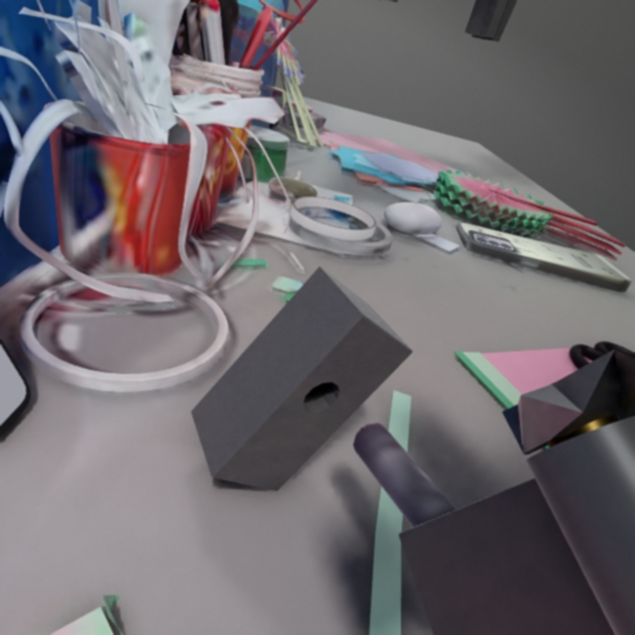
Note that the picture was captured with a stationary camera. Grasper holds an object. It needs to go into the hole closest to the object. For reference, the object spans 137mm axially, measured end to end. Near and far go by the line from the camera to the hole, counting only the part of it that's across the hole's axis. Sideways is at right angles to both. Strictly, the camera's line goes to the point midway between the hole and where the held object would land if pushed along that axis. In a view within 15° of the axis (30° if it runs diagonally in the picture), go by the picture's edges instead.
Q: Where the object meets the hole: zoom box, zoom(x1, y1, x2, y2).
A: zoom(280, 300, 540, 560)
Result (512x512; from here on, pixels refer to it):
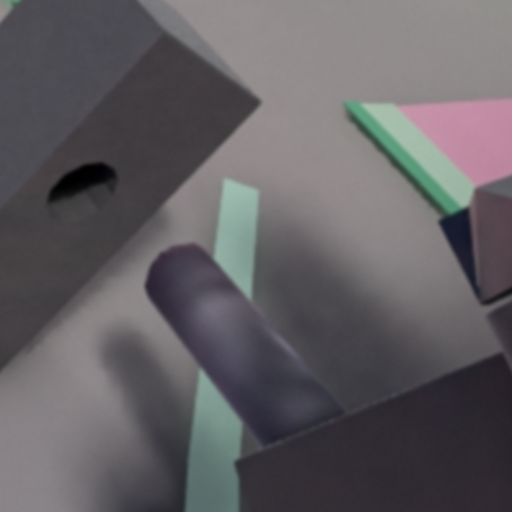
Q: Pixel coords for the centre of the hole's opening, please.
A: (82, 192)
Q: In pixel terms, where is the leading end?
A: (170, 264)
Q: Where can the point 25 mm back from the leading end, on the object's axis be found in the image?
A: (270, 391)
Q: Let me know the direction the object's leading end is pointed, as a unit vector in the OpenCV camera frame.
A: [-0.43, -0.45, 0.78]
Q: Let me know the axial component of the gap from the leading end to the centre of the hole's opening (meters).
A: 0.0176 m
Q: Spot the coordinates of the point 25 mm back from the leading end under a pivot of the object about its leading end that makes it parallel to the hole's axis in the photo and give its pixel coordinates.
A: (266, 406)
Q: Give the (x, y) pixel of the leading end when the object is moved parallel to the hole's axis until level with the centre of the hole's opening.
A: (117, 185)
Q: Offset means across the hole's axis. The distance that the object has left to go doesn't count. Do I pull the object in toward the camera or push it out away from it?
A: Pull it in toward the camera, 3.6 mm.
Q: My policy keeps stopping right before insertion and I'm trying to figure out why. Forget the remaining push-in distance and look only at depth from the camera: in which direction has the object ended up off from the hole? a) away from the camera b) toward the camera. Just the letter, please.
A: a
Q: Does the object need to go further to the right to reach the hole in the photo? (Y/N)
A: N
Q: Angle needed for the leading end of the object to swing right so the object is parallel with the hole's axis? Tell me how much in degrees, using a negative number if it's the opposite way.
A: 3
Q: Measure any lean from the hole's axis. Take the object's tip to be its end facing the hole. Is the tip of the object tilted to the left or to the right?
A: The tip is tilted to the left.
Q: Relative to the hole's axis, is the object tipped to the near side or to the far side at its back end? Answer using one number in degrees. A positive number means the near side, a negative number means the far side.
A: 6
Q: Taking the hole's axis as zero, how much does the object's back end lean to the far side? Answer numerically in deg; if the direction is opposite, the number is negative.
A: -6
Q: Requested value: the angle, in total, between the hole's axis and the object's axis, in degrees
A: 7°
